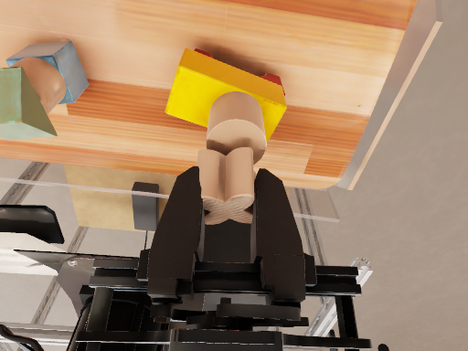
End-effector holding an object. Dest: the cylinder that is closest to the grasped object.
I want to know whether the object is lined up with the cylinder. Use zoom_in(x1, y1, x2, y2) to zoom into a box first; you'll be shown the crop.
zoom_in(140, 70, 310, 240)
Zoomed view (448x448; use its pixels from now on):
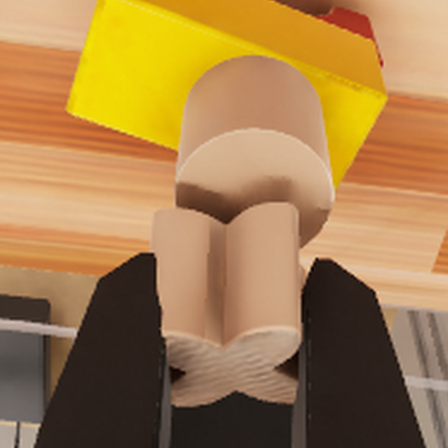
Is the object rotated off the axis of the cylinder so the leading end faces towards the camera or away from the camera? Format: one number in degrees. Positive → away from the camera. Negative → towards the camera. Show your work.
Leading end at (234, 249)
20 mm back along its center line: (231, 346)
If it were straight, that would be at (233, 325)
The difference has a component of 24.5 px away from the camera
At about 4.49 px/mm, that's 24.5 / 4.49 = 5.5 mm
Its back end leans asin(5.5 / 20) = 16° that way, so its leading end points towards the camera
=> -16
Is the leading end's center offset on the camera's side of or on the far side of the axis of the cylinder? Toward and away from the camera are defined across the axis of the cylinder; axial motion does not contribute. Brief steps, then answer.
Leading end at (234, 249), cylinder at (253, 200)
Gap along the axis ≈ 5.3 mm
Pushed straight on, it lands at (234, 232)
Its miss has a component of 31.8 px away from the camera
Scale that way ≈ 4.53 px/mm
Offset = 31.8 / 4.53 = 7.0 mm
=> far side
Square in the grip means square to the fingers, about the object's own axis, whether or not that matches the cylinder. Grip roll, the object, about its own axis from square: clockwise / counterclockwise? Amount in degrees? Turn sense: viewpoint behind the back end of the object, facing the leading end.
counterclockwise, 10°
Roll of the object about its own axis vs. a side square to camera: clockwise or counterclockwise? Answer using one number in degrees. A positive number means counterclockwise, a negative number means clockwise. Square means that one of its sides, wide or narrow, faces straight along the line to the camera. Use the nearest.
+9
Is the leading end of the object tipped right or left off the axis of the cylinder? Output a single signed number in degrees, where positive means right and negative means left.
+1
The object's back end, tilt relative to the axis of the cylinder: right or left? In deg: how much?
left, 1°
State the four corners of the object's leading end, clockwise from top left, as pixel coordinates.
(148, 209), (298, 198), (309, 285), (179, 294)
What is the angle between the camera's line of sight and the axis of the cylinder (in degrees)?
34°
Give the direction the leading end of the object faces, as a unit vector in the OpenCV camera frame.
[0.01, -0.82, 0.57]
